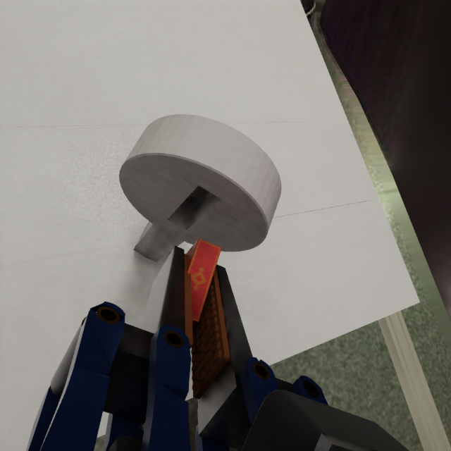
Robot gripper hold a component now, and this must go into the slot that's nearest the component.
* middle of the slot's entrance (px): [191, 210]
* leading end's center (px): [197, 256]
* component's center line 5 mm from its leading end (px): [193, 266]
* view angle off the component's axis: 70 deg
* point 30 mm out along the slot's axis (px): [166, 264]
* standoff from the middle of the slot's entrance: 20.6 mm
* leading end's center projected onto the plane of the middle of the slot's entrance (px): [212, 220]
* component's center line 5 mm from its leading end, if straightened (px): [193, 266]
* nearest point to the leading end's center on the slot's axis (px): [174, 246]

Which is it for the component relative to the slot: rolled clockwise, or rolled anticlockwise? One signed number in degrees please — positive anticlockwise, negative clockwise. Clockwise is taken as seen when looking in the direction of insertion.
7

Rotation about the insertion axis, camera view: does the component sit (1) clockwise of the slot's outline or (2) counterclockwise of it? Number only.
2

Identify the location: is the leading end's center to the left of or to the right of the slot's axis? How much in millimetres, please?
11.3 mm right

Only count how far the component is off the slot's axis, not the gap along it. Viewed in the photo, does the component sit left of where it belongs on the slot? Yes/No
No

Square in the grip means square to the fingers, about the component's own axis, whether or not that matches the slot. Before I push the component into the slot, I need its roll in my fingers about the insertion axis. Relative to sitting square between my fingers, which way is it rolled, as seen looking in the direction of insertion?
Counterclockwise

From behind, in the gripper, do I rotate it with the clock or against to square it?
with

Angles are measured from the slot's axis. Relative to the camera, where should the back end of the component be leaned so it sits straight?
Toward the camera

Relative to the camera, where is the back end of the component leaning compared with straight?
Away from the camera

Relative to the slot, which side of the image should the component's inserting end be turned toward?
Right

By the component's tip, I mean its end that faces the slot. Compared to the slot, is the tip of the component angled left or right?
Left.
